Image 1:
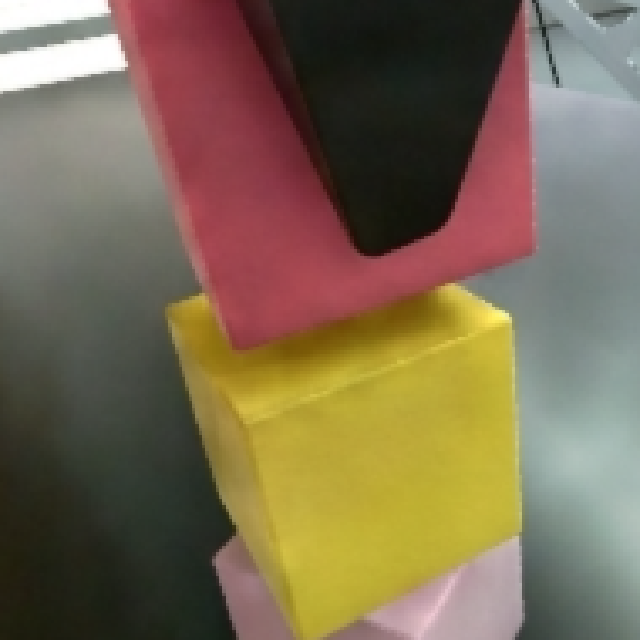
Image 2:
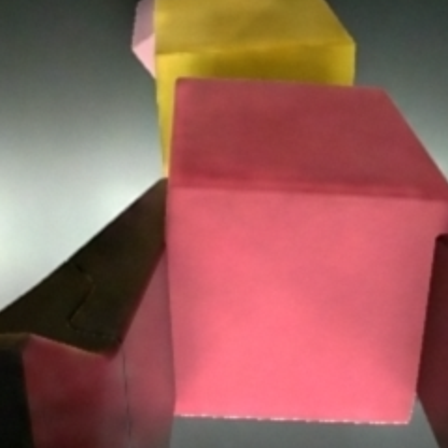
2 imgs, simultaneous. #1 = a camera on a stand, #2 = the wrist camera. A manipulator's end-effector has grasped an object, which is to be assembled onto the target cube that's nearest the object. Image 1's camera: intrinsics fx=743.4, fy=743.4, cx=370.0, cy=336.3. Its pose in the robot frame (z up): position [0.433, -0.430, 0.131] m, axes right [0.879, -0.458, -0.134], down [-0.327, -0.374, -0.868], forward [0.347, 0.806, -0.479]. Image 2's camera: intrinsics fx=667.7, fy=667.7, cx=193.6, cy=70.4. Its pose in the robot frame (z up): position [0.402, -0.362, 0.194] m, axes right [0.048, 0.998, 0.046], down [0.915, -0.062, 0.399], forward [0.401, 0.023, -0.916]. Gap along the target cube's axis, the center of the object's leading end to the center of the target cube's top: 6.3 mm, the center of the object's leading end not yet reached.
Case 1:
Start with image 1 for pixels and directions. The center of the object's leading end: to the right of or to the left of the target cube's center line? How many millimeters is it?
right, 3.6 mm
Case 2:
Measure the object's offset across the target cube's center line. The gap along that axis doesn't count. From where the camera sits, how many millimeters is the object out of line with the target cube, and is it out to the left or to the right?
3.6 mm, to the right
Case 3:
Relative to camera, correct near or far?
Near
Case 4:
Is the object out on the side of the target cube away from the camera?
Yes
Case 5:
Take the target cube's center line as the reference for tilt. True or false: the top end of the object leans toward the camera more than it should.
True
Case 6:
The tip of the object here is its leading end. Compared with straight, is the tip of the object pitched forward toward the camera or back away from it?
The tip is pitched back away from the camera.
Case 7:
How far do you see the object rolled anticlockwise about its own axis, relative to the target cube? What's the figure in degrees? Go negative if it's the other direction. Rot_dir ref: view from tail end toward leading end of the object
-7
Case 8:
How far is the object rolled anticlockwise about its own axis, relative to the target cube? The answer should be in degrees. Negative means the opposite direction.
-7
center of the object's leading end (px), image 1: (341, 251)
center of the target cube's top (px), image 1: (323, 309)
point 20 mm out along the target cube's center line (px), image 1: (295, 157)
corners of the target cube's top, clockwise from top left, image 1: (160, 305), (378, 235), (516, 314), (239, 422)
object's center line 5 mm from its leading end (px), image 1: (335, 216)
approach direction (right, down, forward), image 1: [0.13, 0.87, 0.48]
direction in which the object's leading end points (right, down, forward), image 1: [0.15, 0.84, 0.53]
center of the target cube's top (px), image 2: (256, 136)
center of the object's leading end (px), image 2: (268, 175)
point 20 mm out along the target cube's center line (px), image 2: (273, 199)
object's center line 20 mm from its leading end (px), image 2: (283, 244)
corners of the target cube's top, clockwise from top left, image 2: (152, 53), (357, 40), (348, 209), (166, 222)
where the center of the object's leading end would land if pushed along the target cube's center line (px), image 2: (263, 156)
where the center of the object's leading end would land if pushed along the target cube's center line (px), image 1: (349, 296)
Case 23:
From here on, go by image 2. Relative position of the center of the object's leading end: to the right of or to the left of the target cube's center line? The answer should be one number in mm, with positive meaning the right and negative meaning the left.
0.2
